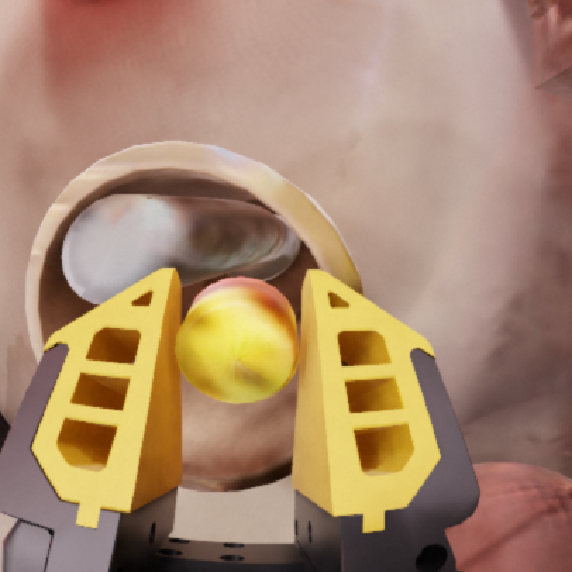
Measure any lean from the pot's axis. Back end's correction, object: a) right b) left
b
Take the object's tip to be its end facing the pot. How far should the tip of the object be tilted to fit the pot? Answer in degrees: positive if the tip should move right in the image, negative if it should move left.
+9.6°
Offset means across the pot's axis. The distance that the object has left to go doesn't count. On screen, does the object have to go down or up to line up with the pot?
Down
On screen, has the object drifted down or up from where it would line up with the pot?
Up
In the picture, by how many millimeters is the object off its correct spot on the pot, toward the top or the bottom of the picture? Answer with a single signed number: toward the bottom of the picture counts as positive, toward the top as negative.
-10 mm
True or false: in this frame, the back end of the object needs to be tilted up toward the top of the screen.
True
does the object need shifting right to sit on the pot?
no
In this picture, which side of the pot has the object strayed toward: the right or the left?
It has strayed toward the right.
